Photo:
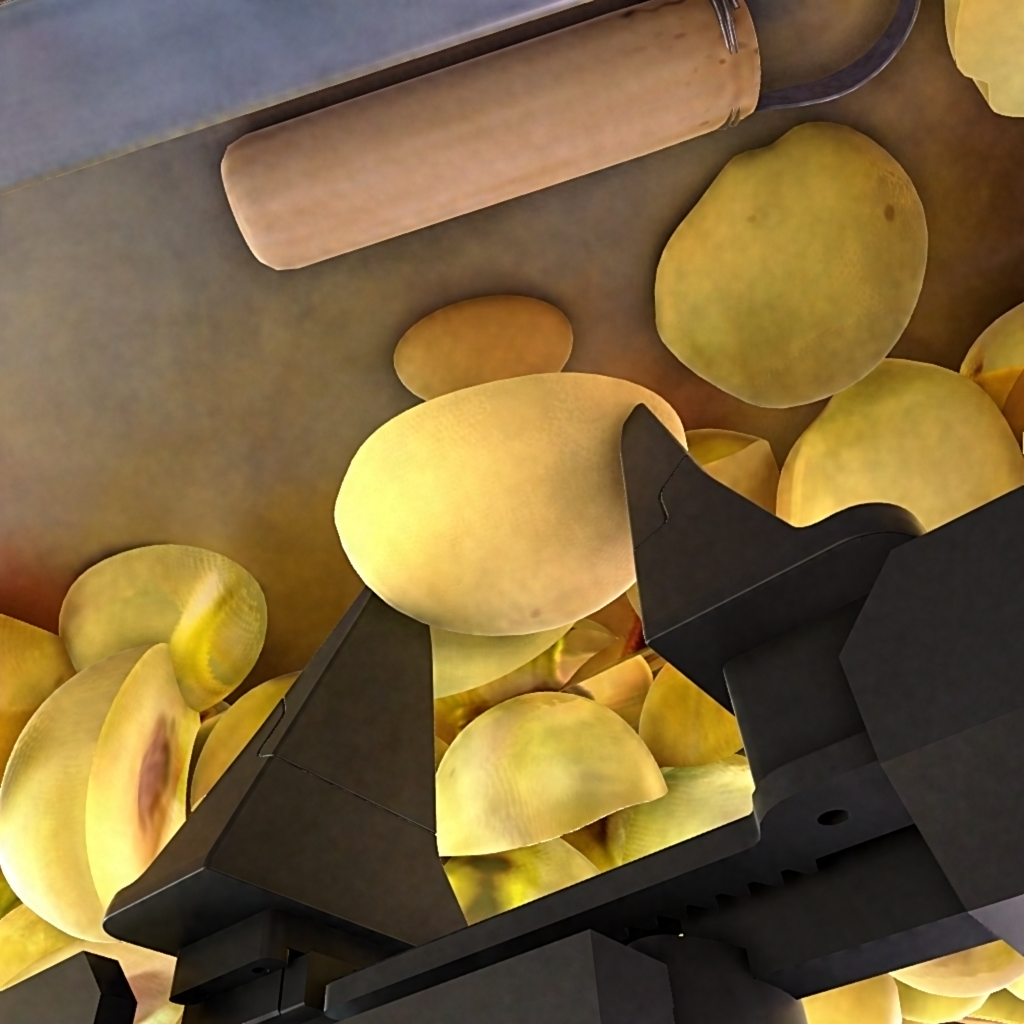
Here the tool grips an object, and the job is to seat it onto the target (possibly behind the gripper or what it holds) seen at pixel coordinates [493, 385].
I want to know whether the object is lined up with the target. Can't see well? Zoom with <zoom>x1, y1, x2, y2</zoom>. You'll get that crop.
<zoom>250, 220, 750, 720</zoom>
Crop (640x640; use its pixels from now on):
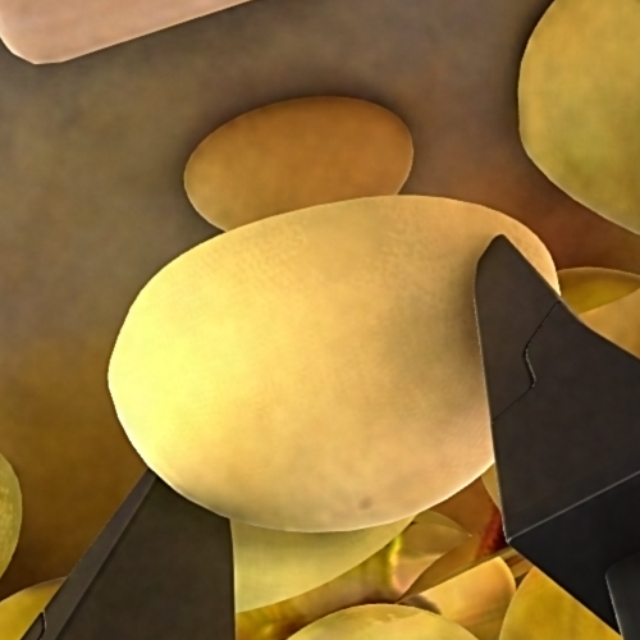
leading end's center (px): x=335, y=339
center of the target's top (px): x=311, y=211
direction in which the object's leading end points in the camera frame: [-0.22, -0.78, 0.58]
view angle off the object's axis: 53°
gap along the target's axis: 32.4 mm
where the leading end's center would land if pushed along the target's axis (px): x=296, y=206
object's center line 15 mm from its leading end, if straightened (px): x=356, y=412
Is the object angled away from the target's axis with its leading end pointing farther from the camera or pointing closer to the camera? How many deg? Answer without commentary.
5° closer
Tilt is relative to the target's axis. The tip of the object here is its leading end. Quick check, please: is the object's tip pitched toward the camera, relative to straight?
Yes
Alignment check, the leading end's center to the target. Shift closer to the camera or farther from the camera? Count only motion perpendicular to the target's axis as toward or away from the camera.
farther
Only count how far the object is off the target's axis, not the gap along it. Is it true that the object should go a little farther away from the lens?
Yes
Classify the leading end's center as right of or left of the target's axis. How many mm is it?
2.3 mm left
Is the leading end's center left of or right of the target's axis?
left
